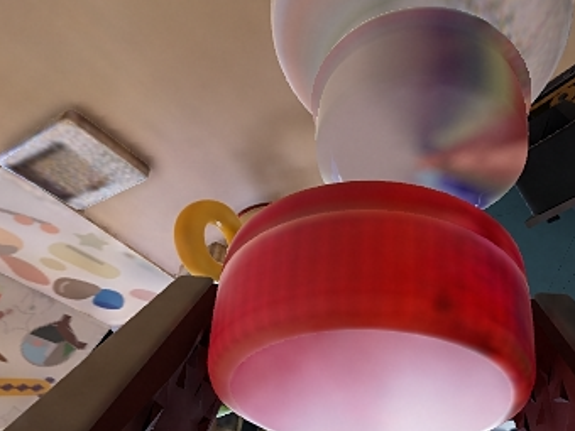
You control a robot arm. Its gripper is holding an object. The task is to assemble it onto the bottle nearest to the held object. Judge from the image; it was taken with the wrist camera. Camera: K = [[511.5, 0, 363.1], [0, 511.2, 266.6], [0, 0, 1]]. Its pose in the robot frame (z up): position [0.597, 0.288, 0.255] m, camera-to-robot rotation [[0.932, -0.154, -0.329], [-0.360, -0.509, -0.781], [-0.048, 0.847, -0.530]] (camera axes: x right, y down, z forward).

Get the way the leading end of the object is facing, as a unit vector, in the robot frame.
[-0.05, -0.09, -0.99]
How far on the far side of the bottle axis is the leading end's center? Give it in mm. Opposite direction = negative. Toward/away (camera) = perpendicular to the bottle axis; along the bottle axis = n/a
-2.3
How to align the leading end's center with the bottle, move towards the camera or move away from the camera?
Away
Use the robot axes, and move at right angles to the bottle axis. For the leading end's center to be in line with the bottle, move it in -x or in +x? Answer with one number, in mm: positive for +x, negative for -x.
+5.9
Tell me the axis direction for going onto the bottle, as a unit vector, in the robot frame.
[0.00, 0.00, -1.00]
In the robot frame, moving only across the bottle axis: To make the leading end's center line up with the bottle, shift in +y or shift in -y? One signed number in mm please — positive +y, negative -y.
-4.3
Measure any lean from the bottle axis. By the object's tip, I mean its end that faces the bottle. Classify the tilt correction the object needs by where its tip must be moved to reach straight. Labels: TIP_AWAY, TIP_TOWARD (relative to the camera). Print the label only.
TIP_TOWARD
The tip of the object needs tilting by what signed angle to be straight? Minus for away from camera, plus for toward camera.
+6°
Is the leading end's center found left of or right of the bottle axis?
Left
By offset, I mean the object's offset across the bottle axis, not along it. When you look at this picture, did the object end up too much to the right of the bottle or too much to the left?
left
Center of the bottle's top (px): [419, 163]
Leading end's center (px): [373, 286]
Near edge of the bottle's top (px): [425, 73]
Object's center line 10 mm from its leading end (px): [371, 349]
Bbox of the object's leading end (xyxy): [226, 177, 523, 356]
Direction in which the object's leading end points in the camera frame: [0.04, -0.79, 0.62]
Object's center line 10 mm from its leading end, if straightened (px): [370, 352]
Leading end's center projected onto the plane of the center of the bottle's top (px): [379, 153]
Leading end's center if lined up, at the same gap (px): [421, 295]
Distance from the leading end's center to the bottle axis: 7.3 mm
